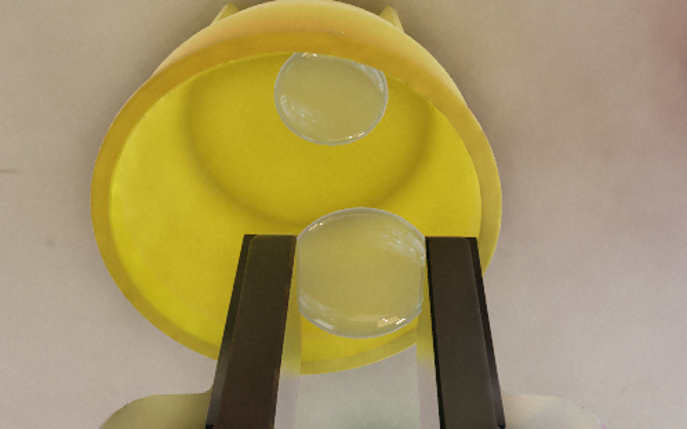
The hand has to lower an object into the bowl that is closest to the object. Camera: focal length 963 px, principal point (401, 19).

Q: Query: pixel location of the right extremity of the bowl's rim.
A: (481, 226)

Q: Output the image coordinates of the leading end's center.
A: (361, 260)

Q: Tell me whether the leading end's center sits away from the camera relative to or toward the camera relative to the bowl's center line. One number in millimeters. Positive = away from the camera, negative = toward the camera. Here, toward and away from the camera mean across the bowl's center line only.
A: 2

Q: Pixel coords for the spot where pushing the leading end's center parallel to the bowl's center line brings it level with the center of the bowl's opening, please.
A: (361, 234)

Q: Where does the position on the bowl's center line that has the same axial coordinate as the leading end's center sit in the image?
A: (295, 245)

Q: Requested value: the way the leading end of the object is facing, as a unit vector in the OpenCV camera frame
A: [-0.02, -0.40, 0.91]

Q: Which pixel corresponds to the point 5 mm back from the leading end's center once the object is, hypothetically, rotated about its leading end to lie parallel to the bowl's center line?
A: (361, 283)

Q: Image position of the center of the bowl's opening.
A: (297, 219)
